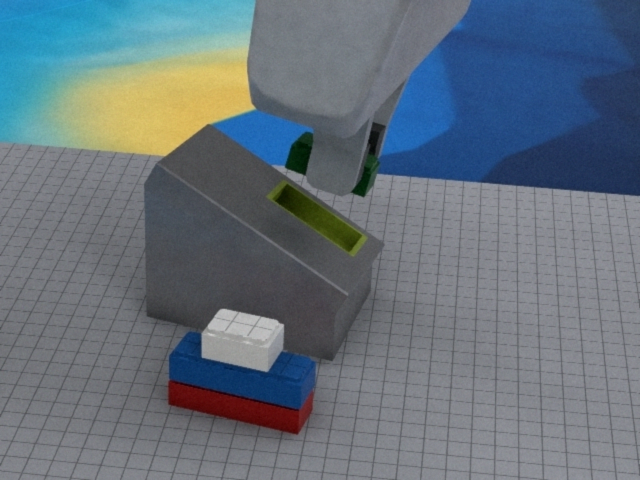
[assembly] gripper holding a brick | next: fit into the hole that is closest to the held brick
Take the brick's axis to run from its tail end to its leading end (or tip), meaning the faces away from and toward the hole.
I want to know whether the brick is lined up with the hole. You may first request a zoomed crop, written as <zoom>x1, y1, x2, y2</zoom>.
<zoom>240, 80, 450, 290</zoom>
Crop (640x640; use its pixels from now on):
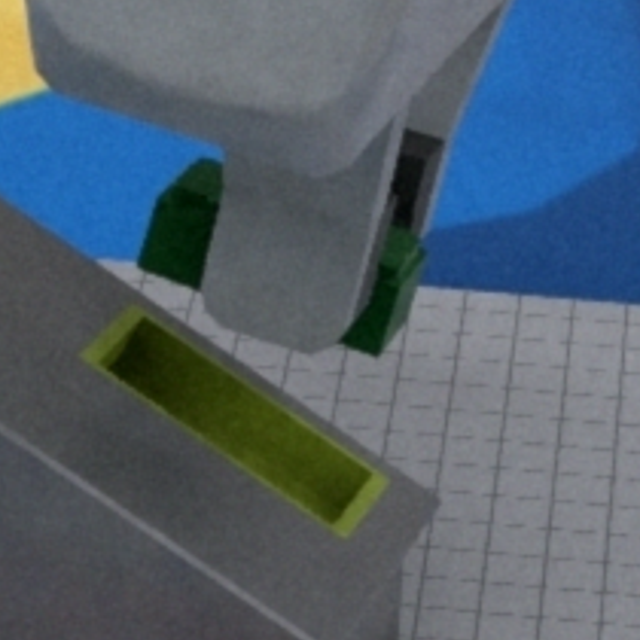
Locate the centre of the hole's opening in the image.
[237, 419]
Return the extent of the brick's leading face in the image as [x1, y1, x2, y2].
[134, 231, 407, 359]
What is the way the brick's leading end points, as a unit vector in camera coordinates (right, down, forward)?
[-0.27, 0.87, 0.40]
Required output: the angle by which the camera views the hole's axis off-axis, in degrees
64.8 degrees
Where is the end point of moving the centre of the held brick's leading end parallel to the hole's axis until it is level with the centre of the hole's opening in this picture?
[202, 402]
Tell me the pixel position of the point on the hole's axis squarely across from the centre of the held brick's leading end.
[307, 311]
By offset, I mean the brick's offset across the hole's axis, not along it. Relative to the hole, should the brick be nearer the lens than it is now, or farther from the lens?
Farther
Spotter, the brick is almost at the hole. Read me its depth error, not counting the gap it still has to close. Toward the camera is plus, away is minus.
+1.4 mm
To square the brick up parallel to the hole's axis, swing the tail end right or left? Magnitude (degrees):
Right, 14.5 degrees
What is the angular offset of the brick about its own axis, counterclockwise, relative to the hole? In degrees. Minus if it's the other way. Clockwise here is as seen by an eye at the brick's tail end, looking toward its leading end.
+1.1
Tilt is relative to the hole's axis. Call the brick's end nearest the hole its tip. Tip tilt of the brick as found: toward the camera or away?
As found, the tip is tilted 1.6° toward the camera.
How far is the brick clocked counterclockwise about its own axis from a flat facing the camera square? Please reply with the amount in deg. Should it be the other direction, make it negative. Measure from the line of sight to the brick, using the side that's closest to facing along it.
-8.9
